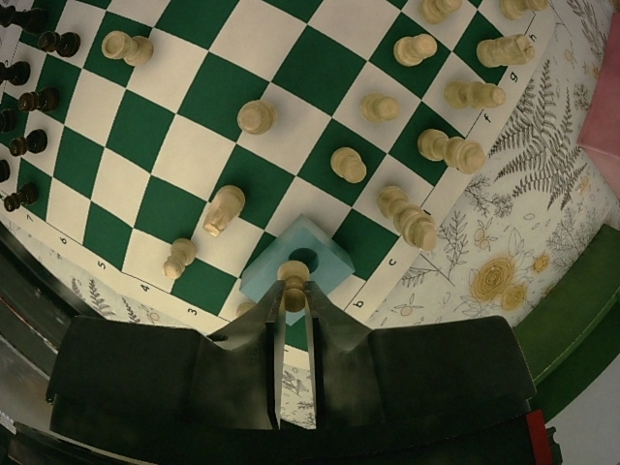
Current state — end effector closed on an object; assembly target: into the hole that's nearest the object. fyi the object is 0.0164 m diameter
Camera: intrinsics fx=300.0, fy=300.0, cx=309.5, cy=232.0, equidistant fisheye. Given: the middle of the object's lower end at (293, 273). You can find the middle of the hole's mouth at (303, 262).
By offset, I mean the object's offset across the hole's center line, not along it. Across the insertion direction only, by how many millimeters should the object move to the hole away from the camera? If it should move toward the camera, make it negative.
-2.7 mm

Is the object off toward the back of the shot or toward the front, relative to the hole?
Toward the back
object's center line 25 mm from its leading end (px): (293, 302)
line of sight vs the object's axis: 31 degrees
